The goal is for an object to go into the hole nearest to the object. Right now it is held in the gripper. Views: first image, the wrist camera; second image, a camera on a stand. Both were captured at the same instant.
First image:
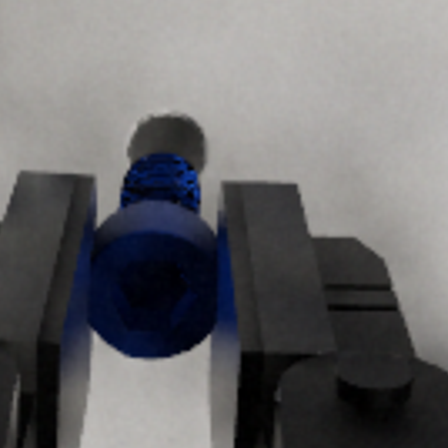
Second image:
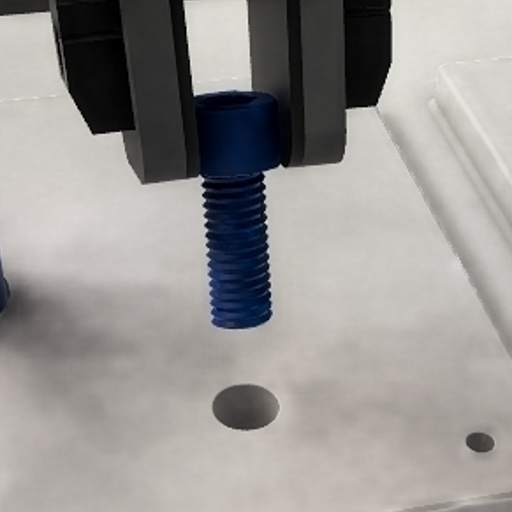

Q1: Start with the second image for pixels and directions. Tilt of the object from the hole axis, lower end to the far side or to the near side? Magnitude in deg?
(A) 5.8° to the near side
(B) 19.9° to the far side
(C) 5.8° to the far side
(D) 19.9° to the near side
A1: D
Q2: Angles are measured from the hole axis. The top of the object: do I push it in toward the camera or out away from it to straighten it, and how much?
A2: In toward the camera, 19.9 degrees
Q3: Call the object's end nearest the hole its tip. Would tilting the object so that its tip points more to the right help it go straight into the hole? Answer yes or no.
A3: no
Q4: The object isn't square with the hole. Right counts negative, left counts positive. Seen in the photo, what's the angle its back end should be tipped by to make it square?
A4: -3.4°
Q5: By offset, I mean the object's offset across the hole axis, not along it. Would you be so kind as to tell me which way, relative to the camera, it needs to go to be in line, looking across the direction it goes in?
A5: Toward the camera
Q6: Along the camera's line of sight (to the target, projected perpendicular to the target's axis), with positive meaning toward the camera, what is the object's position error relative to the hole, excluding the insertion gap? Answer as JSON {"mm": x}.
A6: {"mm": -4}
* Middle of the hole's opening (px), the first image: (166, 150)
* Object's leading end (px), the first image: (161, 188)
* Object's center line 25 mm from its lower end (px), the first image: (153, 282)
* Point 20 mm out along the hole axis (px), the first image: (167, 144)
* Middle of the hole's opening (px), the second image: (246, 406)
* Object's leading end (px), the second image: (242, 319)
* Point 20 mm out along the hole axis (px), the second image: (246, 289)
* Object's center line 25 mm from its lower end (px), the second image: (229, 126)
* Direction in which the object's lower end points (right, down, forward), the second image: [0.04, 0.90, 0.43]
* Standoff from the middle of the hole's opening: 12 mm
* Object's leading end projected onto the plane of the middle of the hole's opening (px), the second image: (242, 385)
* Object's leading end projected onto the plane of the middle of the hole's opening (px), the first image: (161, 188)
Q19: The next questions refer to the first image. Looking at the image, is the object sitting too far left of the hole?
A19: Yes
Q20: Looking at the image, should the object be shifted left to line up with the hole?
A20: No
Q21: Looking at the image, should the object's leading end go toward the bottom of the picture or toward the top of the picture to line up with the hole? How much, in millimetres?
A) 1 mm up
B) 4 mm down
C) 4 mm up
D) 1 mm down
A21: C
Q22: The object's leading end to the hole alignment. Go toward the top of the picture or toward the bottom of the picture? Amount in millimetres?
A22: Up, 4 mm
